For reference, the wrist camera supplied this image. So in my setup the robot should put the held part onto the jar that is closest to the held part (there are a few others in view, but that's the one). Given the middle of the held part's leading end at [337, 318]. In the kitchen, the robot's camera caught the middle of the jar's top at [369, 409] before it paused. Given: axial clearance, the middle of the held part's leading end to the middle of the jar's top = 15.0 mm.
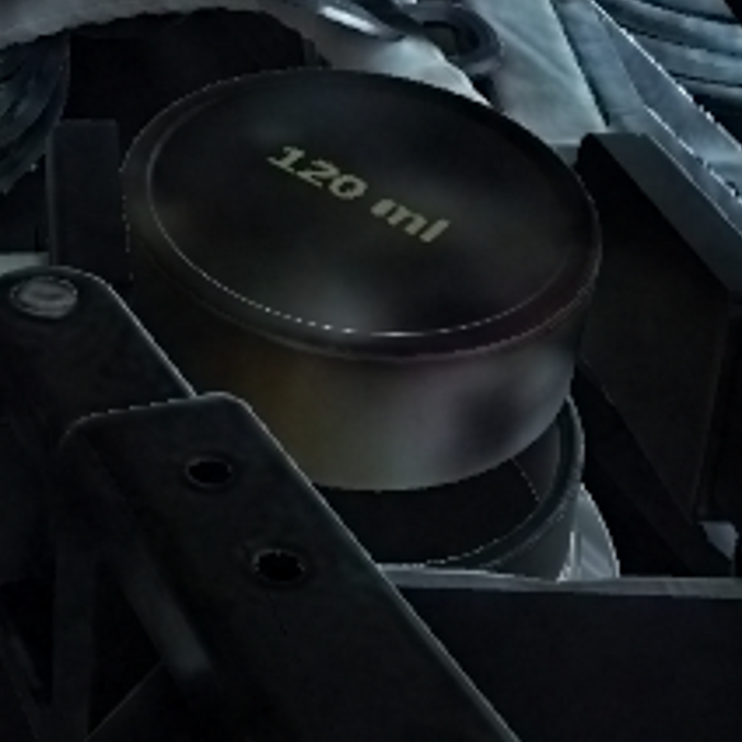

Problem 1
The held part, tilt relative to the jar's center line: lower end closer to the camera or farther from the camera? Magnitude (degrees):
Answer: Closer, 1 deg

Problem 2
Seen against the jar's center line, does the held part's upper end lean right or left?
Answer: Right

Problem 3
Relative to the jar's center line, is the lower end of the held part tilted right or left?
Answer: Left

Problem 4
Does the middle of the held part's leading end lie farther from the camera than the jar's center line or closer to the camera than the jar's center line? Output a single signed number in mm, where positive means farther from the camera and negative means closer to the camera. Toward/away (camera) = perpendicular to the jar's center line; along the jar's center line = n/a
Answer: -2.8
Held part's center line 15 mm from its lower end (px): [354, 203]
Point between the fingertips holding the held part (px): [338, 199]
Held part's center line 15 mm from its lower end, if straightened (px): [342, 203]
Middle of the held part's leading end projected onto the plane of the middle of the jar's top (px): [332, 423]
